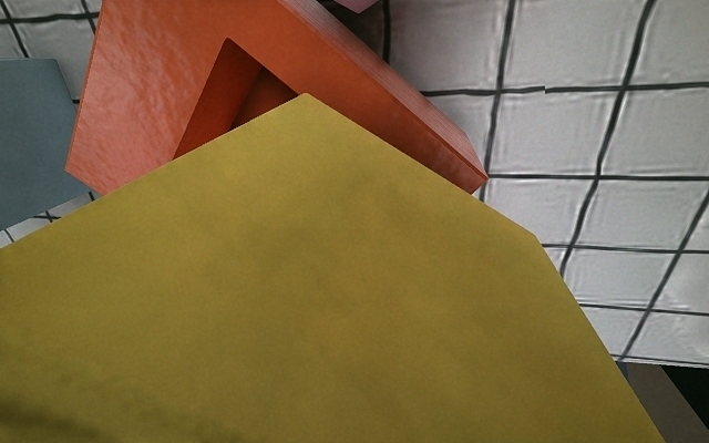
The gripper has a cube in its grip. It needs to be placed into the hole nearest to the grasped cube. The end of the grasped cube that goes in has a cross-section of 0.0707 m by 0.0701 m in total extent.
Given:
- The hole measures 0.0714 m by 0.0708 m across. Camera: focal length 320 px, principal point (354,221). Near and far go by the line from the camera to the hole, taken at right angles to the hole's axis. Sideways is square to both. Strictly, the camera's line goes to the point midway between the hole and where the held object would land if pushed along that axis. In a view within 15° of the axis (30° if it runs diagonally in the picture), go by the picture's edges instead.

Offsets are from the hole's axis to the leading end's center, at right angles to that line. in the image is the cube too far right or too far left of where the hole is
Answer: too far right

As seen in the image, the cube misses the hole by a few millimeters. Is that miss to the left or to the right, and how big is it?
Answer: To the right, 34.6 mm

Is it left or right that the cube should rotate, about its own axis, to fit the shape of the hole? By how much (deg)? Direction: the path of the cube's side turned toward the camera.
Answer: 7 degrees right

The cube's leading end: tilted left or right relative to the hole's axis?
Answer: Left

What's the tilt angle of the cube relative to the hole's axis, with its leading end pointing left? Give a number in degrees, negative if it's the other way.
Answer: 2

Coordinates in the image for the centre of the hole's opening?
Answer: (271,197)

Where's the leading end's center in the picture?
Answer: (359,256)

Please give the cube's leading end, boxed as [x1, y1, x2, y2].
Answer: [223, 89, 536, 362]

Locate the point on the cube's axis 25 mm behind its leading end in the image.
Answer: (344,317)

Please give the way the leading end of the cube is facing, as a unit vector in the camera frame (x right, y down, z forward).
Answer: [0.16, -0.49, 0.85]

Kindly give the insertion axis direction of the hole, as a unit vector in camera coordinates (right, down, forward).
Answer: [0.18, -0.48, 0.86]

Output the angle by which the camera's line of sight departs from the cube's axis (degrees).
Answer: 37

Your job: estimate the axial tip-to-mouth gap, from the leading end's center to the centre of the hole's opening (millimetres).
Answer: 16.6

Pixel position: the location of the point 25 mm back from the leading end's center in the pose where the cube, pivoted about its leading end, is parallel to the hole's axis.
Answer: (342,315)

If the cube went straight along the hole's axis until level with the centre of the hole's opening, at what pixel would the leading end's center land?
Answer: (366,229)
